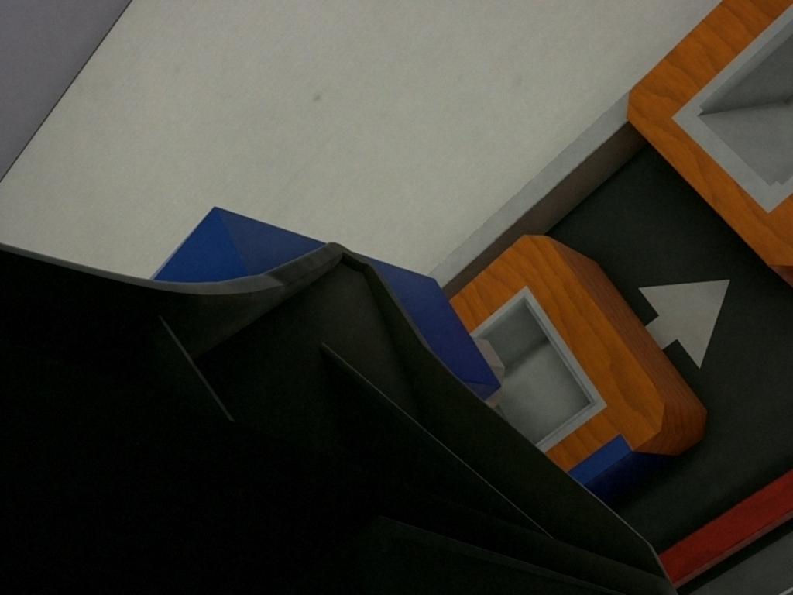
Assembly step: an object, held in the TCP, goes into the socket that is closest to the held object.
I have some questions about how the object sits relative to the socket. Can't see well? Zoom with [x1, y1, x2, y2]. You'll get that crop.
[350, 210, 660, 520]
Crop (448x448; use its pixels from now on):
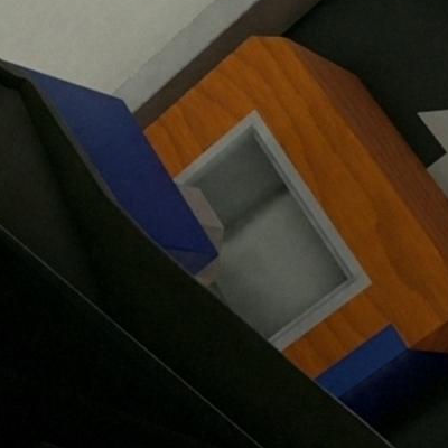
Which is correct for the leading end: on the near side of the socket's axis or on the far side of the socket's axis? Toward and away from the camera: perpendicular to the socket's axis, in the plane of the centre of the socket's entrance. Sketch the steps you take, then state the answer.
Leading end at (169, 244), socket at (229, 257)
Gap along the axis ≈ 16.5 mm
Pushed straight in, it lands at (217, 254)
Its miss has a component of 12.1 px to the far side
Scale that way ≈ 4.94 px/mm
Offset = 12.1 / 4.94 = 2.4 mm
Answer: far side
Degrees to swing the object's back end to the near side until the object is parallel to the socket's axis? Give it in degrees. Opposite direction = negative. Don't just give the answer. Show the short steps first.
If it were straight, the object would be seen about 32° from end-on
It's seen about 31° from end-on
Its back end leans 32 - 31 = 1° to the near side, so its leading end points to the far side
Answer: -1
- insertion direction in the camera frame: [0.59, 0.18, 0.78]
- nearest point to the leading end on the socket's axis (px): (181, 247)
